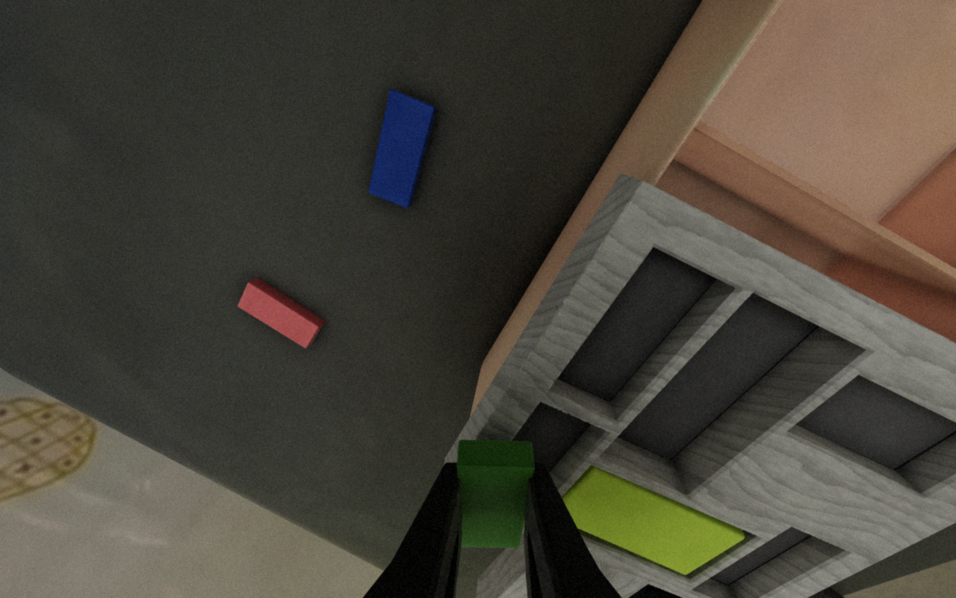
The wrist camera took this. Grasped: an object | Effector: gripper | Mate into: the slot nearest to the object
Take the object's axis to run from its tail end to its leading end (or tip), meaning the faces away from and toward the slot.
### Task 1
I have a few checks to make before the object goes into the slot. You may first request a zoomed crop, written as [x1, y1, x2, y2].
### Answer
[320, 278, 640, 598]
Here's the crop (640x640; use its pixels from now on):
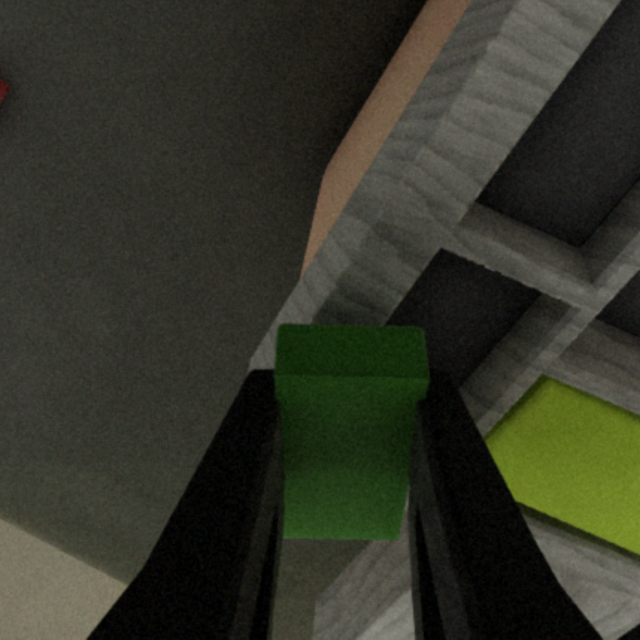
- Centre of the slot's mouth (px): [429, 376]
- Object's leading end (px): [343, 414]
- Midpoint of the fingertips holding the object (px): [347, 396]
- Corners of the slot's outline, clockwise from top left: [440, 249], [577, 310], [421, 479], [305, 431]
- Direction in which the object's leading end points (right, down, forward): [0.01, -0.53, 0.85]
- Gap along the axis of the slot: 7.8 mm
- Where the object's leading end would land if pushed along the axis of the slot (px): [347, 368]
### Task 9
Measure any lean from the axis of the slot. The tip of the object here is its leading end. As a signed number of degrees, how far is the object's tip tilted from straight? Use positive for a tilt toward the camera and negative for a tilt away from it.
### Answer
+7°
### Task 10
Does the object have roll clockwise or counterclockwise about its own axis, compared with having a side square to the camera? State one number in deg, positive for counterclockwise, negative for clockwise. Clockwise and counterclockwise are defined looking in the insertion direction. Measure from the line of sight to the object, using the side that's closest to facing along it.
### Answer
-3
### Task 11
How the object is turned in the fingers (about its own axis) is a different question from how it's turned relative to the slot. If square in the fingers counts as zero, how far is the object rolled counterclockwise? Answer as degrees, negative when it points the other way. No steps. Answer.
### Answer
-2
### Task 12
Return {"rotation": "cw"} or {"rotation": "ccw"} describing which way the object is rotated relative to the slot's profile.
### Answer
{"rotation": "ccw"}
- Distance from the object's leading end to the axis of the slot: 12.9 mm
